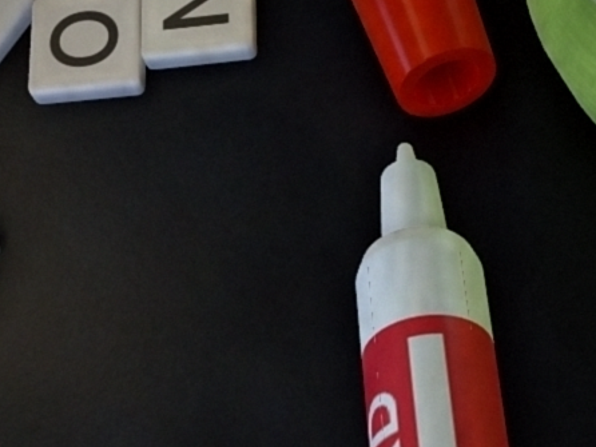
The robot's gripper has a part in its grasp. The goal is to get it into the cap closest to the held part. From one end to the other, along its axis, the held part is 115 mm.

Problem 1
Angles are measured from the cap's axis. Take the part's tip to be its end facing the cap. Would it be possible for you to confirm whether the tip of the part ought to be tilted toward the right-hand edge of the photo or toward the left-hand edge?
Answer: It ought to be tilted toward the left-hand edge.
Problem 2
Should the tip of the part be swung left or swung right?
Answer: It should be swung left.
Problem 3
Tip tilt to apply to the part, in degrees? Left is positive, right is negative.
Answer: +10°
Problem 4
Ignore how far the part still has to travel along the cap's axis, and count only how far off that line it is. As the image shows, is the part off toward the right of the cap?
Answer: No
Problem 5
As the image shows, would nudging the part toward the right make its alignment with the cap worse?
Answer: No
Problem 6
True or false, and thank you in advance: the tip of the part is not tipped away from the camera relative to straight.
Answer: False
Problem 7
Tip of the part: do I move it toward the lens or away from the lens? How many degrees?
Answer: Toward the lens, 13°
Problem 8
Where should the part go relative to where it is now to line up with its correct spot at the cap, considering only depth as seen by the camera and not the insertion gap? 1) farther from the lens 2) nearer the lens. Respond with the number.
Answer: 1
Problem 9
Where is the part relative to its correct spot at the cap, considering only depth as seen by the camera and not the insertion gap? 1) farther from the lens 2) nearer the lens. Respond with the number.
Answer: 2
